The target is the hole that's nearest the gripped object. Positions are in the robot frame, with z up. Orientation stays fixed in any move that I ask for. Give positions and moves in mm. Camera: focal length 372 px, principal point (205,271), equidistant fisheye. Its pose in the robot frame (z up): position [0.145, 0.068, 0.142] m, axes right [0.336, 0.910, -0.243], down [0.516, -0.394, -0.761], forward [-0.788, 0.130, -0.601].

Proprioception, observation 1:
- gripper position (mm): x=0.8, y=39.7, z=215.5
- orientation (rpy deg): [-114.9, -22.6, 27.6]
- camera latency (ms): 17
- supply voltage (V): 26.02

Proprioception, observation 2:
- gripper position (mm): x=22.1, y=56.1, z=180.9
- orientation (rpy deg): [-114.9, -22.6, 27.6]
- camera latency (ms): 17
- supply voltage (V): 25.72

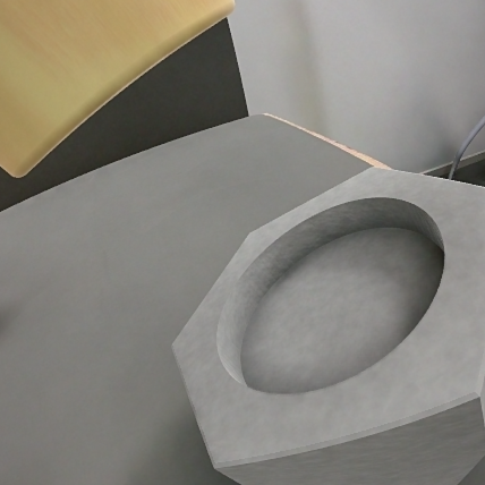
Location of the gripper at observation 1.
x=0.8, y=39.7, z=215.5
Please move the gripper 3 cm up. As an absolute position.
x=22.1, y=56.1, z=210.9
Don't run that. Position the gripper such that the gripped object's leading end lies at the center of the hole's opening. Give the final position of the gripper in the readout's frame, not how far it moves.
x=41.4, y=84.8, z=126.7
